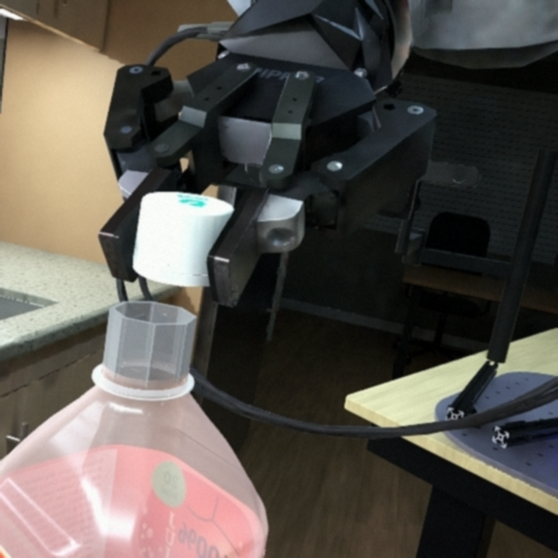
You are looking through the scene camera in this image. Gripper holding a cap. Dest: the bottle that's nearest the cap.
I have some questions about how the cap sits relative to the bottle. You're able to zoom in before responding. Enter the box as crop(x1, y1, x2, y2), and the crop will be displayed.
crop(70, 120, 290, 340)
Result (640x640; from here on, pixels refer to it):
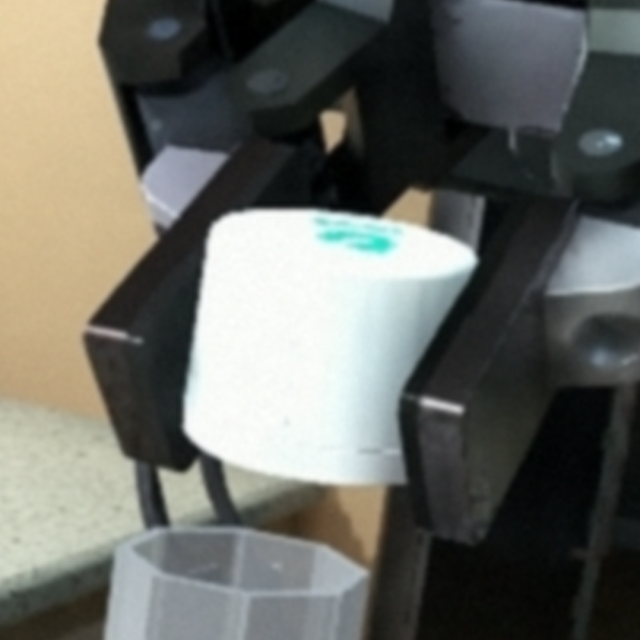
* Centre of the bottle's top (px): (244, 559)
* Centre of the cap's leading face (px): (327, 437)
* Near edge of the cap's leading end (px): (324, 485)
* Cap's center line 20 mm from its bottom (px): (345, 268)
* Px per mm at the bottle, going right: 9.4
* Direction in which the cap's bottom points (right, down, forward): [-0.15, 0.94, 0.31]
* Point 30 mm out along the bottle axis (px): (282, 288)
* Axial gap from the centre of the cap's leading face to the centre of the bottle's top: 12 mm
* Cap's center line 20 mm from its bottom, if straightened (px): (353, 265)
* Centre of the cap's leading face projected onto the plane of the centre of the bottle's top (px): (312, 541)
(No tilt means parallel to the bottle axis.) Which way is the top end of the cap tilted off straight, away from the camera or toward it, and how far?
Toward the camera, 7 degrees
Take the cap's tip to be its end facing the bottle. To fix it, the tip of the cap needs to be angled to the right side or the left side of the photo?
It needs to be angled to the left side.
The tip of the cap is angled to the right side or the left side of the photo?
It is angled to the right side.
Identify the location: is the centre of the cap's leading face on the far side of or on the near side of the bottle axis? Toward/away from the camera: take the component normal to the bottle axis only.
Far side
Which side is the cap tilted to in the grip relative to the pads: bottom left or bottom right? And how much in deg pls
Left, 1 degree
